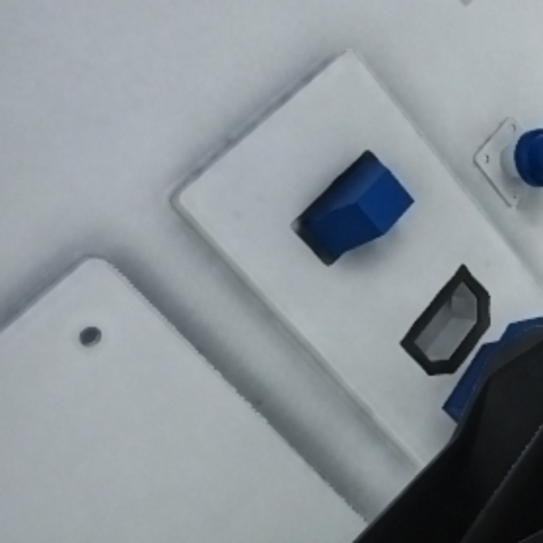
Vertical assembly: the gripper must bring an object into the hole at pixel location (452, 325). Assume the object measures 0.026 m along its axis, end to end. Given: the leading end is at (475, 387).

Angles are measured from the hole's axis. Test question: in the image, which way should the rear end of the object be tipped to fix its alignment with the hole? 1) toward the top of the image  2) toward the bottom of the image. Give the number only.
2

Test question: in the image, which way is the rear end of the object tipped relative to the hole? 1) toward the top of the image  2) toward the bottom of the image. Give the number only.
1

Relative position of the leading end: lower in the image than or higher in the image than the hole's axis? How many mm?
lower, 11.7 mm

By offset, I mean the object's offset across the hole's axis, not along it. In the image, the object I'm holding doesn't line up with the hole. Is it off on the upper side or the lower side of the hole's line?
lower

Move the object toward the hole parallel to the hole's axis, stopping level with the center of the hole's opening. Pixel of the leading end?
(442, 379)

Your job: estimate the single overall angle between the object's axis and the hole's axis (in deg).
12°
